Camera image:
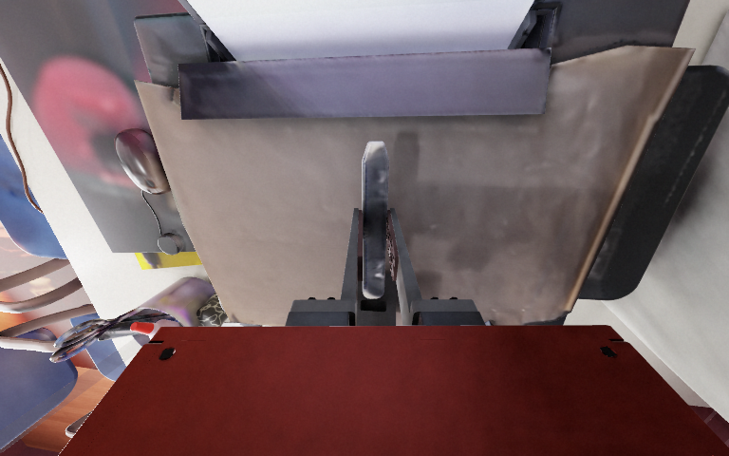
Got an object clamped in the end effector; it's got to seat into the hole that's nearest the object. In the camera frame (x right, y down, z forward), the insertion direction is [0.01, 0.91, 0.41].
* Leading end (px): (373, 296)
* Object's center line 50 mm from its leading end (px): (374, 243)
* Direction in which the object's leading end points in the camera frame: [0.00, 0.91, 0.41]
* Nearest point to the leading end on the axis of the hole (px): (373, 303)
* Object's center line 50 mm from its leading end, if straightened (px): (373, 243)
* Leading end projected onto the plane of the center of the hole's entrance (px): (373, 298)

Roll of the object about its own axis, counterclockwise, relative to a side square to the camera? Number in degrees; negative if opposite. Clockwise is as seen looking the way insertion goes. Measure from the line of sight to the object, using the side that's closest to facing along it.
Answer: 4.1

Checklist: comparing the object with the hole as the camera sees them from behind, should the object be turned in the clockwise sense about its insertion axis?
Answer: Yes

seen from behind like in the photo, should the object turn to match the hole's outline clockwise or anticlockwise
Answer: clockwise

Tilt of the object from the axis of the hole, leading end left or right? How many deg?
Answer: Left, 0.9°

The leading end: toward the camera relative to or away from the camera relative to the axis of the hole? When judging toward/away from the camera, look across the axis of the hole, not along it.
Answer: Away

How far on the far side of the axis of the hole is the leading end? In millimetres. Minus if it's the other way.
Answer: 8.4
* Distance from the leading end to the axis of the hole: 8.4 mm
